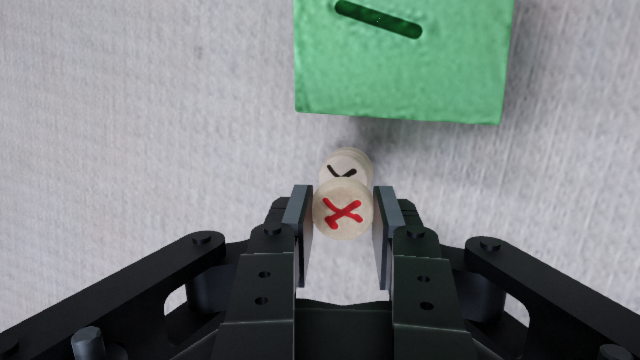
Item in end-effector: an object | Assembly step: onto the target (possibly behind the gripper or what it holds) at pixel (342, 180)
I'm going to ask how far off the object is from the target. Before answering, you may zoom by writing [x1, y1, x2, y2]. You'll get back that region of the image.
[280, 110, 430, 260]
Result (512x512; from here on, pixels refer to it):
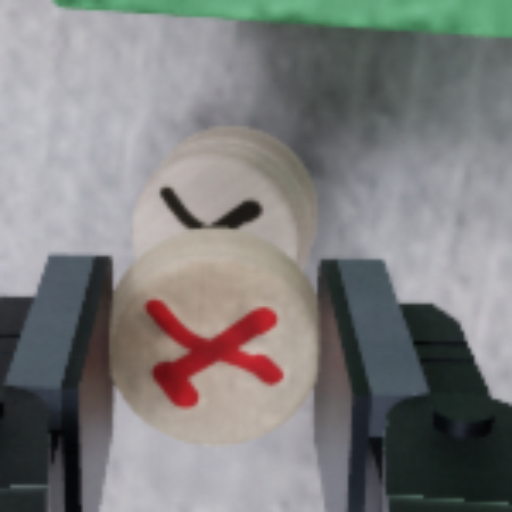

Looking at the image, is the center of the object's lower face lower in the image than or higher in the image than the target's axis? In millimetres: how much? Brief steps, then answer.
Leading end at x=214, y=318, target at x=211, y=240
Gap along the axis ≈ 26.5 mm
Pushed straight on, it lands at x=266, y=264
Its miss has a component of 20.4 px down in the image
Scale that way ≈ 7.28 px/mm
Offset = 20.4 / 7.28 = 2.8 mm
So: Lower, 2.8 mm

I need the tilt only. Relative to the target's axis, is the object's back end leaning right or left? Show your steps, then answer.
Leading end at x=214, y=318
10 mm back along its center line: x=213, y=356
If it were straight, that would be at x=190, y=342
The difference has a component of 22.5 px right
At about 8.86 px/mm, that's 22.5 / 8.86 = 2.5 mm
Its back end leans asin(2.5 / 10) = 14° that way, so its leading end points left
So: Right

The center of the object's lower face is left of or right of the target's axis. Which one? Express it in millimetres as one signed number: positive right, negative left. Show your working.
Leading end at x=214, y=318, target at x=211, y=240
Gap along the axis ≈ 26.5 mm
Pushed straight on, it lands at x=266, y=264
Its miss has a component of 55.5 px right
Scale that way ≈ 7.3 px/mm
Offset = 55.5 / 7.3 = 7.6 mm
So: 7.6

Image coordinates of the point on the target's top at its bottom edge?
x=210, y=324

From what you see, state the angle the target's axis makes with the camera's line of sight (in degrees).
20°

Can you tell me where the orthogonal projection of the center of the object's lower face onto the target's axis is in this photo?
x=151, y=289
